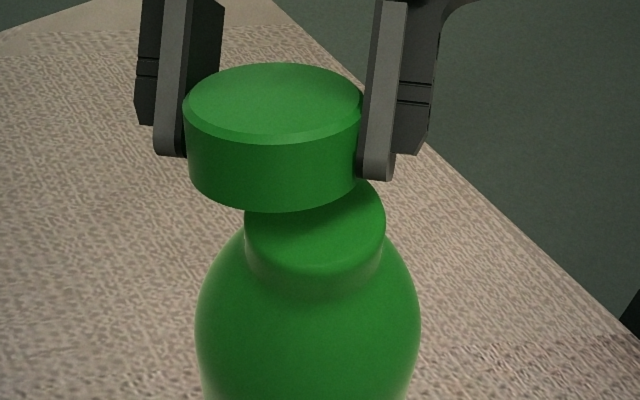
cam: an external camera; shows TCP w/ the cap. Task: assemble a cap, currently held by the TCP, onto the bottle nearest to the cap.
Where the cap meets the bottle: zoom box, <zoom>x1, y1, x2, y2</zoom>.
<zoom>150, 10, 540, 400</zoom>
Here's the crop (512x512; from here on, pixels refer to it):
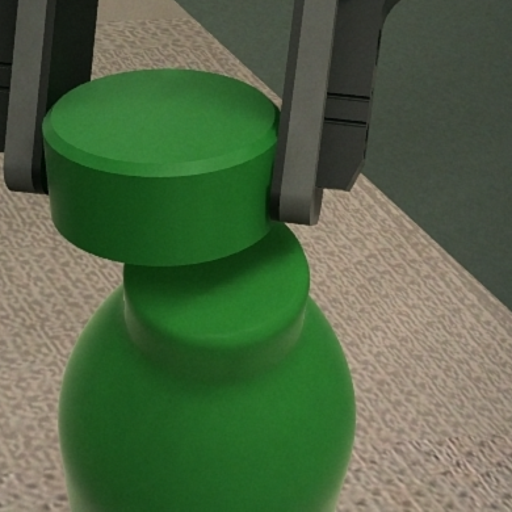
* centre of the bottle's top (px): [217, 264]
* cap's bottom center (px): [166, 203]
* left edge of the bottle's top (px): [124, 260]
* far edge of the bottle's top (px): [218, 196]
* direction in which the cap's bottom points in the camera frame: [-0.01, 0.84, 0.54]
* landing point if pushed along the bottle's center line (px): [165, 240]
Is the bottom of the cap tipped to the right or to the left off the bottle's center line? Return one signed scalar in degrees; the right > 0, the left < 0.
+2.3
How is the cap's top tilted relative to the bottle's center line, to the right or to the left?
left
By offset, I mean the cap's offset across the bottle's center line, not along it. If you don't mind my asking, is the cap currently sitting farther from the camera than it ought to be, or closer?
farther
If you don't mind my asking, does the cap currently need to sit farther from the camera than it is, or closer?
closer
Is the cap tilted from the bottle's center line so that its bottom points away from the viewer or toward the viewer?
toward
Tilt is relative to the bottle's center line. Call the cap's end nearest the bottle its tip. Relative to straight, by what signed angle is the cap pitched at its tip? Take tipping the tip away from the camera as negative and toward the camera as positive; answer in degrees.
+17.8°
